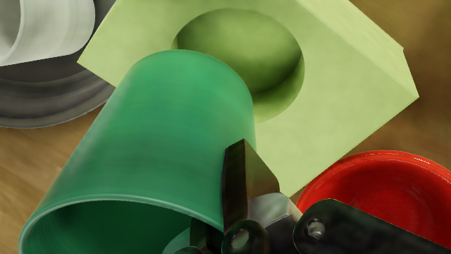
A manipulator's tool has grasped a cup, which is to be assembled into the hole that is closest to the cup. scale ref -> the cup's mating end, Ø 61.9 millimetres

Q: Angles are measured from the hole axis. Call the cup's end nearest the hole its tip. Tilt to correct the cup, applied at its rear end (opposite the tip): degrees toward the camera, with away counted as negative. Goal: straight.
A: 4°
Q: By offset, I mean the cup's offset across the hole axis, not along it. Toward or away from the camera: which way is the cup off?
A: Away from the camera
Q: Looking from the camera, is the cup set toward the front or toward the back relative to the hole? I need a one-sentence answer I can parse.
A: It is set toward the back.
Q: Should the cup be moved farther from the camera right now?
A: No
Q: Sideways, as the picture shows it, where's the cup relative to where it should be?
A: Too far left
